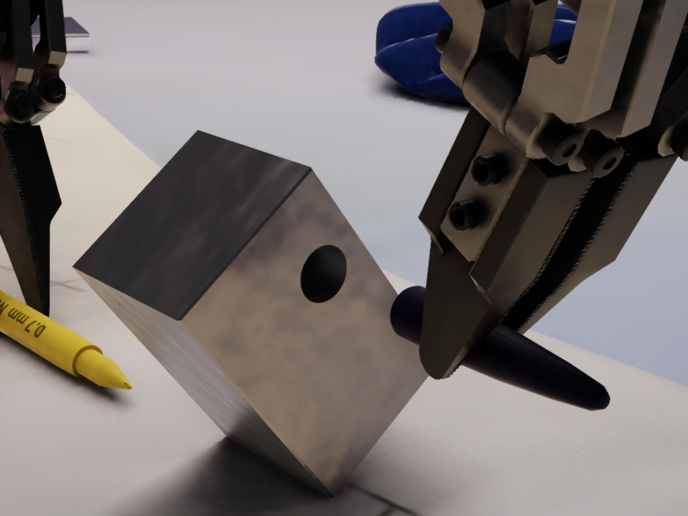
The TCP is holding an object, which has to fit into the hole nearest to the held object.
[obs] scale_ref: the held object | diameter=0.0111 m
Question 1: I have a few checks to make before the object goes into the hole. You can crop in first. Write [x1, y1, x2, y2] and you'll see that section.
[210, 70, 600, 460]
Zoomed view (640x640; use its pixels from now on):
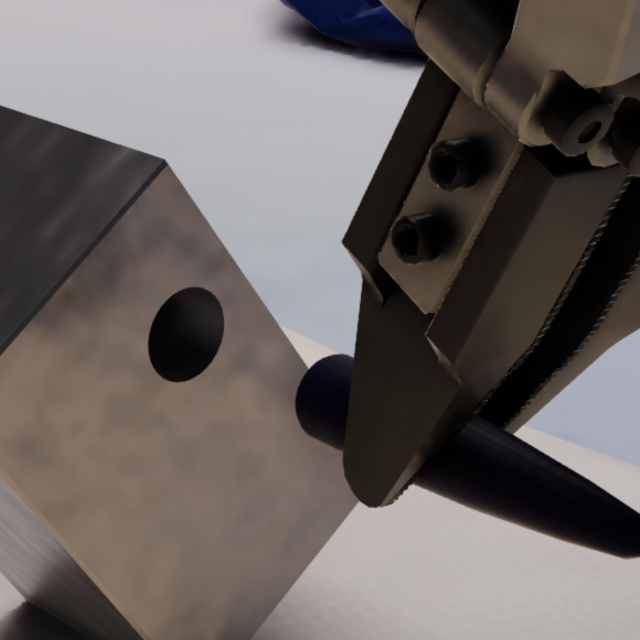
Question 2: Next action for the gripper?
It's lined up and straight, so push it straight in.
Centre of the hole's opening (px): [186, 334]
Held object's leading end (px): [326, 394]
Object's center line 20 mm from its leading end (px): [438, 447]
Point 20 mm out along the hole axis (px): [288, 376]
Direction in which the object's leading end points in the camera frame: [-0.63, -0.28, 0.73]
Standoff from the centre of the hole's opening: 27 mm
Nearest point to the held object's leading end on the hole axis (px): [327, 392]
